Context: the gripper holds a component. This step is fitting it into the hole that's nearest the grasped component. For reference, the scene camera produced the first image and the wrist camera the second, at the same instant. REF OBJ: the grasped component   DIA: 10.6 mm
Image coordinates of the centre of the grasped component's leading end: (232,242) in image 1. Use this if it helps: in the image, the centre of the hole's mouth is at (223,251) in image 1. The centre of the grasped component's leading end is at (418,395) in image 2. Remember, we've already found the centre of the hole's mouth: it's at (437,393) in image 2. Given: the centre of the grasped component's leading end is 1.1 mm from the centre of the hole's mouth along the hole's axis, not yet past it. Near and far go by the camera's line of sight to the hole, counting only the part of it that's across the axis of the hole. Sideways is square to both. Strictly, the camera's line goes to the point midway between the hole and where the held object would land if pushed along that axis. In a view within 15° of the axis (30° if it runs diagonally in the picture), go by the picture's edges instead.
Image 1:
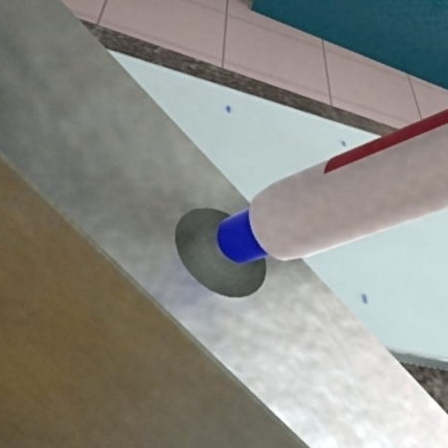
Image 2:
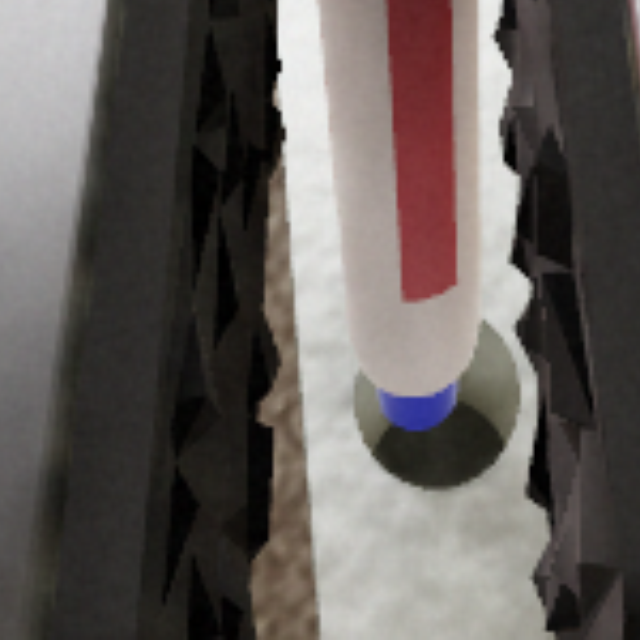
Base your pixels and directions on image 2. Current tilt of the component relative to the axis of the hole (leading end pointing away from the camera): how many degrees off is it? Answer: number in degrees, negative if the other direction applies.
-14
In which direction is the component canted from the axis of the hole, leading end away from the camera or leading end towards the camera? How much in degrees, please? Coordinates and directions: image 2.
towards, 14 deg
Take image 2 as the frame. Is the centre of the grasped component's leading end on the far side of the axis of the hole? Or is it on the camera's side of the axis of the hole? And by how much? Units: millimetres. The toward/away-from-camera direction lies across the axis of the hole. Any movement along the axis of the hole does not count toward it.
camera's side, 0.3 mm
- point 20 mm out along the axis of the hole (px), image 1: (311,177)
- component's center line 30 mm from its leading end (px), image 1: (406,175)
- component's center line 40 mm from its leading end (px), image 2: (402,67)
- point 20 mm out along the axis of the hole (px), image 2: (434,309)
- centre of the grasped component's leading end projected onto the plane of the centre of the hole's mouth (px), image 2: (418,399)
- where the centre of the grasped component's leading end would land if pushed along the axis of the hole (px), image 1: (228,245)
